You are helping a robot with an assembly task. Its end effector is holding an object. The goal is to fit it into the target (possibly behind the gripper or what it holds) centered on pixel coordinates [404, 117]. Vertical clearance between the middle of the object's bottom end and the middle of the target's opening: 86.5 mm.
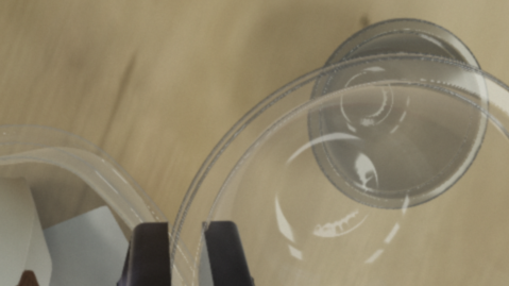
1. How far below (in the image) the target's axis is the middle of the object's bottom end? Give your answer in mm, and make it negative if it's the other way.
+3.0
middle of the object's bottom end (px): (331, 190)
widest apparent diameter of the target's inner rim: 171 px
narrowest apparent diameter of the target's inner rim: 154 px
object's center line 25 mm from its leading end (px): (355, 222)
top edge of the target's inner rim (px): (406, 30)
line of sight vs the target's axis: 26 degrees
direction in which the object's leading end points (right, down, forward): [-0.28, -0.20, 0.94]
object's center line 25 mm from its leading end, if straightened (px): (355, 220)
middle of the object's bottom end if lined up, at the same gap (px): (502, 165)
